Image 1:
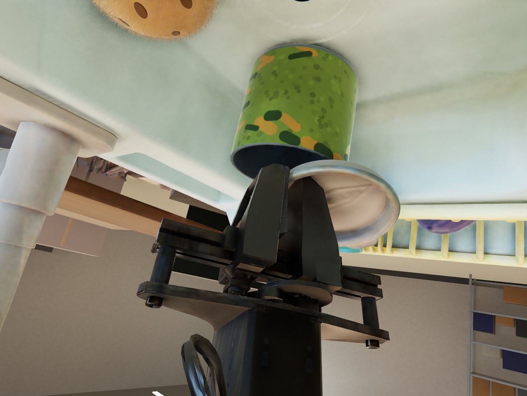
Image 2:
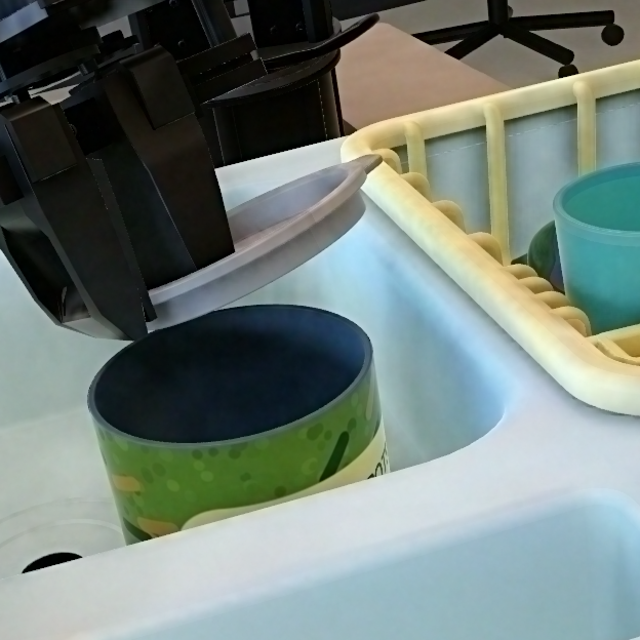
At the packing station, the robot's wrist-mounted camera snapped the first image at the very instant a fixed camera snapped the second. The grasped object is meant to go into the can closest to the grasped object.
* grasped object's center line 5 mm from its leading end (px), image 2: [240, 246]
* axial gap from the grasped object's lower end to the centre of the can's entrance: 12.6 mm
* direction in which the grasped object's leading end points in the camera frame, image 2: [0.46, 0.85, 0.26]
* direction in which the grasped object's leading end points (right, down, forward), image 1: [0.15, -0.79, 0.60]
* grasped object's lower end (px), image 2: [250, 266]
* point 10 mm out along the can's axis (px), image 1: [283, 188]
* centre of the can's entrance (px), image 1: [286, 171]
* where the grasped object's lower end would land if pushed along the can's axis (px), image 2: [259, 314]
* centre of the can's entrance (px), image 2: [228, 368]
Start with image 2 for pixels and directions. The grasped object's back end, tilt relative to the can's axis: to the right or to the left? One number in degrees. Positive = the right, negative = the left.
-16.4
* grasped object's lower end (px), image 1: [331, 199]
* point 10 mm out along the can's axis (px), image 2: [219, 327]
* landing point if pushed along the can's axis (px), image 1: [334, 176]
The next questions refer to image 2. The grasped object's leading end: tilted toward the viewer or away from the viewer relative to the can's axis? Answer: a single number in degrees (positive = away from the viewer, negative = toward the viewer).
-12.2
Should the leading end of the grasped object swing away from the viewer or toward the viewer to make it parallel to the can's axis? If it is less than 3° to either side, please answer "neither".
away
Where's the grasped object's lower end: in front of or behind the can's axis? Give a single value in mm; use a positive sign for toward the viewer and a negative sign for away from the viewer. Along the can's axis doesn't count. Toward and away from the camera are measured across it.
-23.9
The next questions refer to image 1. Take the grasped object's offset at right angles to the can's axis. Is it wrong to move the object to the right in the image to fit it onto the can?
Yes
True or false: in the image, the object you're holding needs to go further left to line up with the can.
True
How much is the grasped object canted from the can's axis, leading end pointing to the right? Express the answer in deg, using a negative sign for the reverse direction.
-3.2
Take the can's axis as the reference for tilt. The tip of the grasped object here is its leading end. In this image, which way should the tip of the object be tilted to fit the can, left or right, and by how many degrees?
Right, 3.2 degrees
